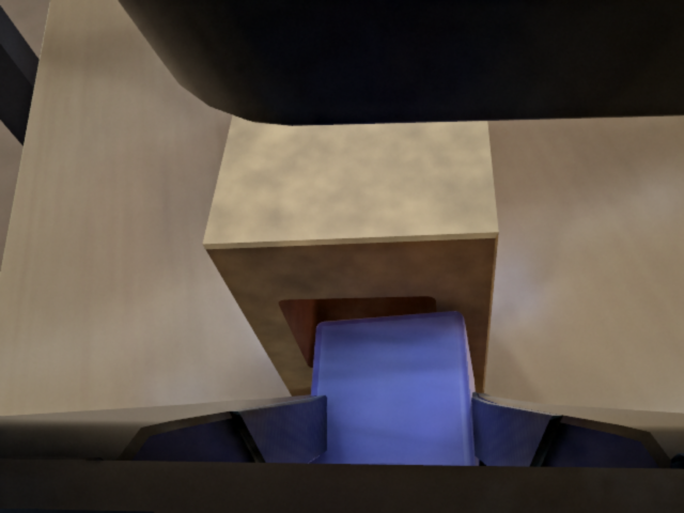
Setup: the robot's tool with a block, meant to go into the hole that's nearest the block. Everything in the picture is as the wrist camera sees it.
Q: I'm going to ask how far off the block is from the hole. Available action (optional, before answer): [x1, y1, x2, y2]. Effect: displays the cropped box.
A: [240, 93, 660, 513]
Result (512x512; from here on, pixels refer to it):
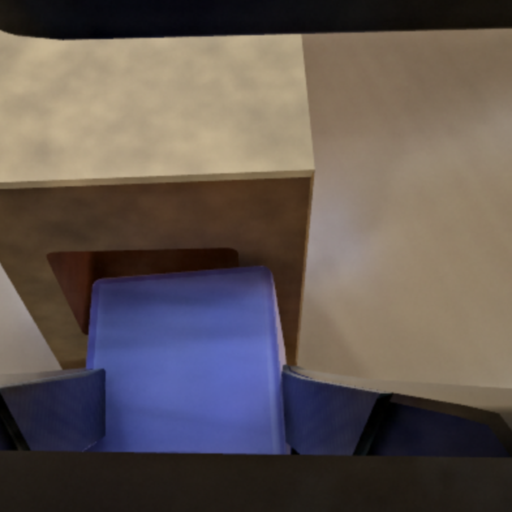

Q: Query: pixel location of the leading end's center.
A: (194, 312)

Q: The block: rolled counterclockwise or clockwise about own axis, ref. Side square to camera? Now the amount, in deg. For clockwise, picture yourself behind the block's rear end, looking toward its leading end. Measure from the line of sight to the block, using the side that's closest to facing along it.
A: counterclockwise, 9 degrees

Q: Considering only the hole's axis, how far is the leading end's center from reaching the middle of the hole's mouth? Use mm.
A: 1 mm

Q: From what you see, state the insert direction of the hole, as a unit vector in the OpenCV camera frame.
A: [0.06, -0.83, 0.56]

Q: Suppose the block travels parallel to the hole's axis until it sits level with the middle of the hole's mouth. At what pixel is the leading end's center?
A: (194, 307)

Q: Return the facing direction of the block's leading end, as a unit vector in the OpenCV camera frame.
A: [0.05, -0.81, 0.58]

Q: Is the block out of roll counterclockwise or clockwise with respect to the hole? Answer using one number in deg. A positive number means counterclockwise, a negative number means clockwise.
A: 5

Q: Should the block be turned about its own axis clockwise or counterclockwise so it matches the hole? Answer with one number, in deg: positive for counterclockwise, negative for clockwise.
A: -5

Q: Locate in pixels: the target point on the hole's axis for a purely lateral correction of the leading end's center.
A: (151, 301)

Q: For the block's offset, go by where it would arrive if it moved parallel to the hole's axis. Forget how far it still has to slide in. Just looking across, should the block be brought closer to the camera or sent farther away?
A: closer

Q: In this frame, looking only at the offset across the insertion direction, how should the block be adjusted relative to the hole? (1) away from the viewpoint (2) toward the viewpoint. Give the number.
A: 2

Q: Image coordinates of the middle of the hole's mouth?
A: (151, 296)

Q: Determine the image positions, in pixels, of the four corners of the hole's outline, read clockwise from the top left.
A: (43, 252), (238, 247), (243, 334), (83, 335)

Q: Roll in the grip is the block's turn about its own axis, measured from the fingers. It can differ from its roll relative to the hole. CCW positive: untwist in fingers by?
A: -9°

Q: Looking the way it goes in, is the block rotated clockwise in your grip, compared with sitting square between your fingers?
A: No

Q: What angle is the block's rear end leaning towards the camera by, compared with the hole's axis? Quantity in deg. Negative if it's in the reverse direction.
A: 1

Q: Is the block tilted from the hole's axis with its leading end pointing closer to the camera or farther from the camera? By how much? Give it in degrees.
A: farther, 1 degree

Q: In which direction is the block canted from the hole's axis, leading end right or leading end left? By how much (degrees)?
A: left, 1 degree

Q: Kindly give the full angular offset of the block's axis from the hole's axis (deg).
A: 2 degrees
